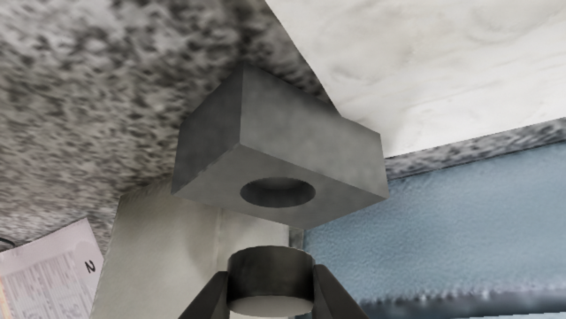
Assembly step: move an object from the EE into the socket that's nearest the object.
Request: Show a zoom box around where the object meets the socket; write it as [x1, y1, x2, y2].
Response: [110, 29, 400, 319]
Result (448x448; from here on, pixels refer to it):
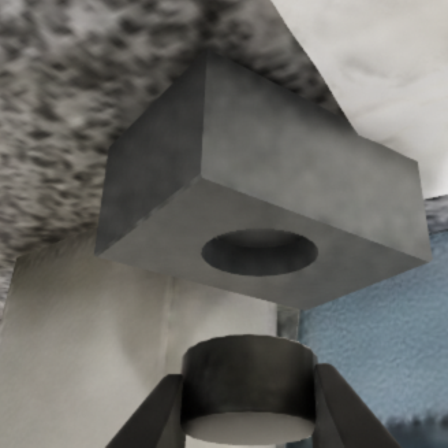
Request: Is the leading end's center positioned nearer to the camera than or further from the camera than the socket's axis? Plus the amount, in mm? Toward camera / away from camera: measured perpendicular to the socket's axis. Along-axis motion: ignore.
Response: nearer, 17 mm
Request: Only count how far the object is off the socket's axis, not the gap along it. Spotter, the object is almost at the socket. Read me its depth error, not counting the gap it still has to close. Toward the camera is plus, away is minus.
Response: +17 mm
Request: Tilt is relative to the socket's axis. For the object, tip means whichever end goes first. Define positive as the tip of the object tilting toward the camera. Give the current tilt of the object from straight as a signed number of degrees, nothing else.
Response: -5
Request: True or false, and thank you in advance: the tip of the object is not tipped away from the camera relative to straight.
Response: False
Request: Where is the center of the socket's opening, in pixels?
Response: x=259, y=254
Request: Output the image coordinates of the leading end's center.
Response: x=250, y=358
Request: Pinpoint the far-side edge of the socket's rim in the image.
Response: x=259, y=276
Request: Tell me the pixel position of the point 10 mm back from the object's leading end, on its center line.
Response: x=249, y=412
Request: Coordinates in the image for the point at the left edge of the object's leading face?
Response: x=181, y=358
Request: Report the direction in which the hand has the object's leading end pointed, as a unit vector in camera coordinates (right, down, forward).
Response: [0.00, -0.83, 0.56]
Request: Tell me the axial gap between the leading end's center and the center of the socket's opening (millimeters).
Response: 29 mm
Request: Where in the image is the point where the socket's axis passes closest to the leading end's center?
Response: x=260, y=378
